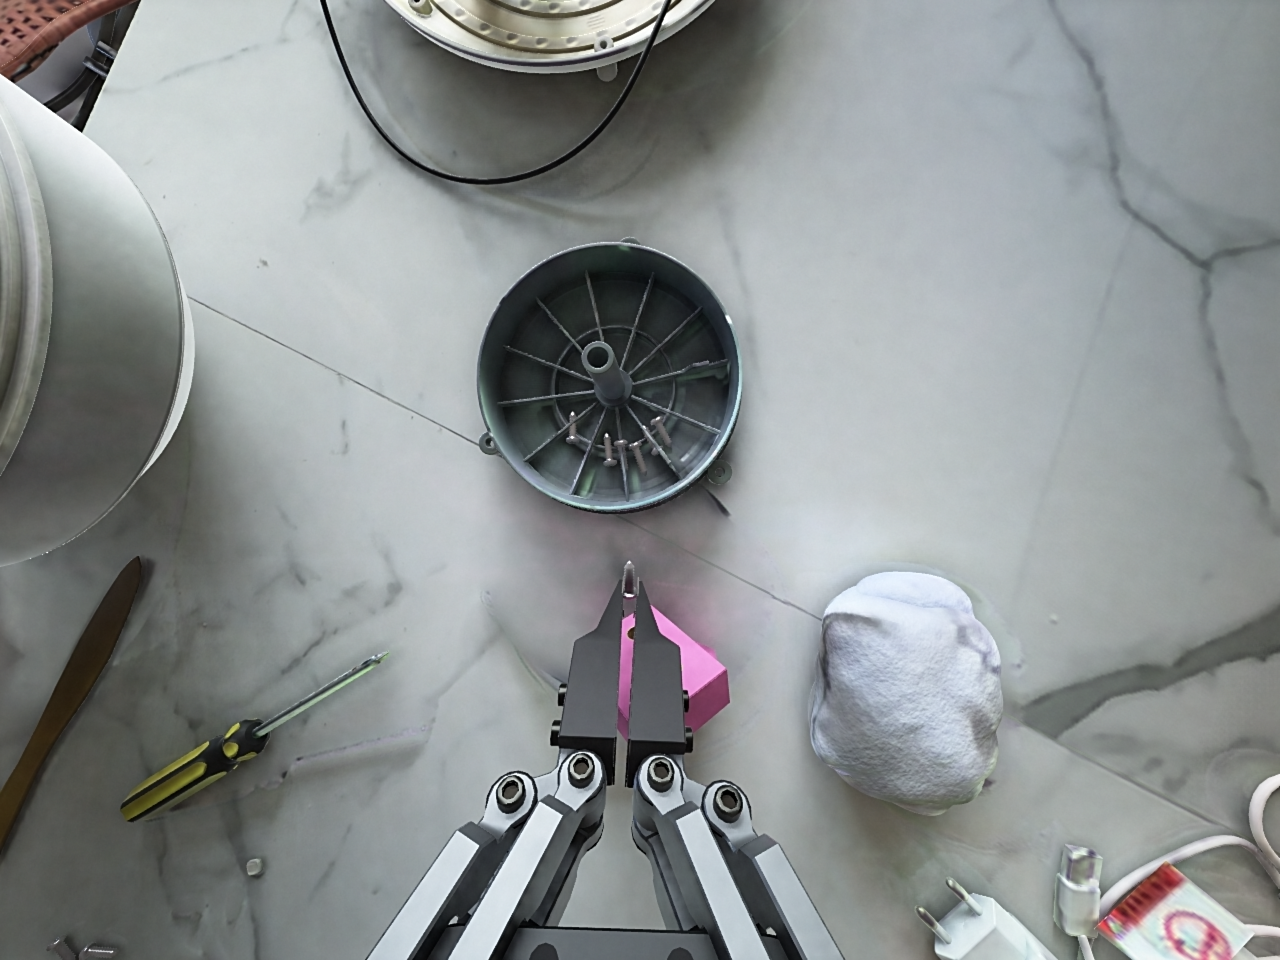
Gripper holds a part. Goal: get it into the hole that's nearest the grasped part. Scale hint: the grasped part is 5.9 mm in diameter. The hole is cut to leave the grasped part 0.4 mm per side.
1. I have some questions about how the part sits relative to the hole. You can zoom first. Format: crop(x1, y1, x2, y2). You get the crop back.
crop(570, 530, 720, 680)
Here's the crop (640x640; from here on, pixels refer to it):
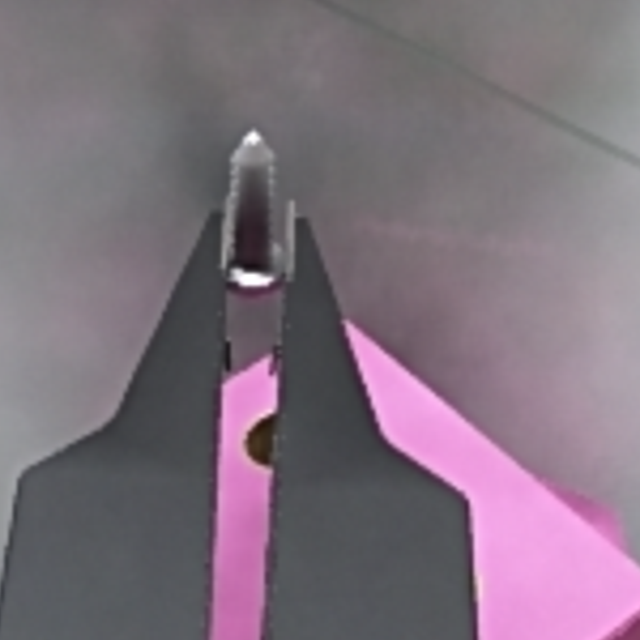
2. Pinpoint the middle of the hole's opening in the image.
[281, 439]
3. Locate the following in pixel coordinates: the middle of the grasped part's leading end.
[253, 282]
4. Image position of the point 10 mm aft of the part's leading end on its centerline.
[253, 186]
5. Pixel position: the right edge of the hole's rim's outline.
[319, 430]
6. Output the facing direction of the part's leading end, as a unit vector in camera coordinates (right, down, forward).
[-0.01, 0.90, 0.44]
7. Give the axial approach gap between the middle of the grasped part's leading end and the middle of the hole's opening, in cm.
2.08 cm
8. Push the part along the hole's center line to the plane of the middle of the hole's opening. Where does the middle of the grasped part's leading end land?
[290, 466]
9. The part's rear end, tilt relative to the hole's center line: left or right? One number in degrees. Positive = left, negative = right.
-9
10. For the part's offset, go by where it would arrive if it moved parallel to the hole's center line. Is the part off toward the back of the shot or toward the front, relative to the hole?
Toward the front
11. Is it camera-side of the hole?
Yes.
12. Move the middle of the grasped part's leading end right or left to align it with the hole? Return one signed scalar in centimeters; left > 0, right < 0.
0.03
